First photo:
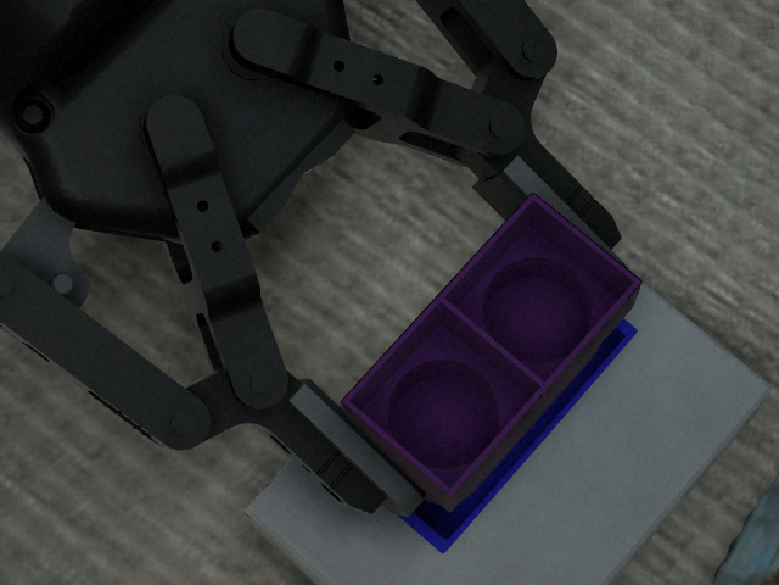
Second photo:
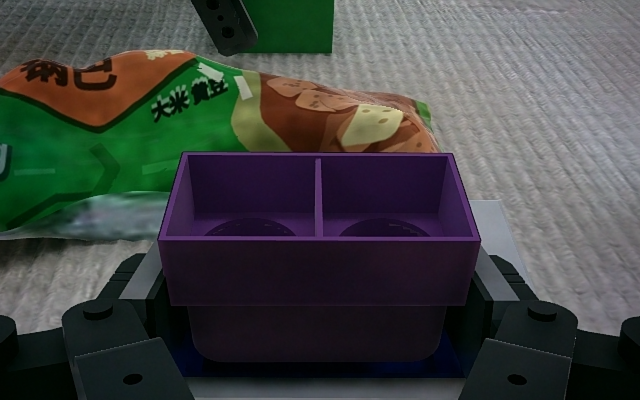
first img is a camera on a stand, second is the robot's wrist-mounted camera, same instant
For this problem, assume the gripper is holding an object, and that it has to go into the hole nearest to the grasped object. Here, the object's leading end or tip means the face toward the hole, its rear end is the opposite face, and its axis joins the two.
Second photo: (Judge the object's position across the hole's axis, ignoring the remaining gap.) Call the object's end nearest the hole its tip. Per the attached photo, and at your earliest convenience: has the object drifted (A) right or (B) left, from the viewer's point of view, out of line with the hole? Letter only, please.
B
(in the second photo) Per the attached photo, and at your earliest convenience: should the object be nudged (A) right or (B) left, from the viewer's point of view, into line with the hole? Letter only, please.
A
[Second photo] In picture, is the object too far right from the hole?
No
